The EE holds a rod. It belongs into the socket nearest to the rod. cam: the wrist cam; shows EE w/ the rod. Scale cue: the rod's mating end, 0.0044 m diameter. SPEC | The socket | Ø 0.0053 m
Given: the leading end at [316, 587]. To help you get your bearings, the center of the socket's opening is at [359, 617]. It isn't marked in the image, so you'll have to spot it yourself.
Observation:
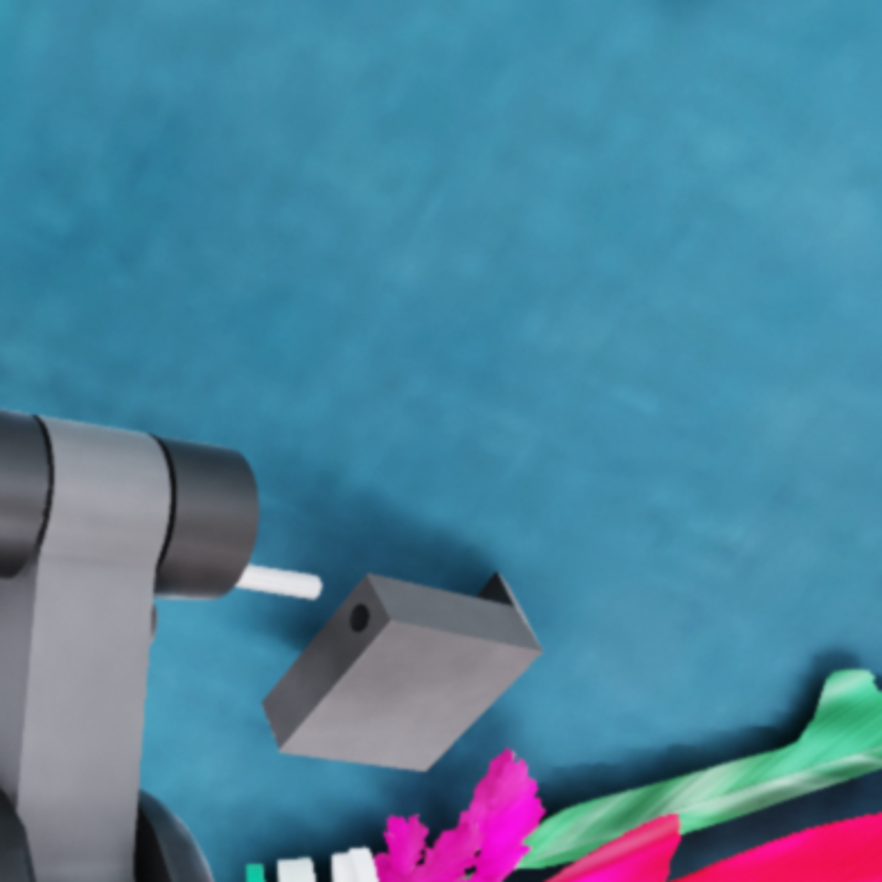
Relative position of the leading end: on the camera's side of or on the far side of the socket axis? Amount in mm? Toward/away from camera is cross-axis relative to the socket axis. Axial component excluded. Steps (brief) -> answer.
Leading end at [316, 587], socket at [359, 617]
Gap along the axis ≈ 5.9 mm
Pushed straight in, it lands at [341, 593]
Its miss has a component of 22.9 px away from the camera
Scale that way ≈ 3.43 px/mm
Offset = 22.9 / 3.43 = 6.7 mm
=> Far side, 6.7 mm
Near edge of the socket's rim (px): [368, 620]
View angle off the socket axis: 50 degrees
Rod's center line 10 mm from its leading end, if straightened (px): [273, 578]
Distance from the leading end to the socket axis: 7.7 mm
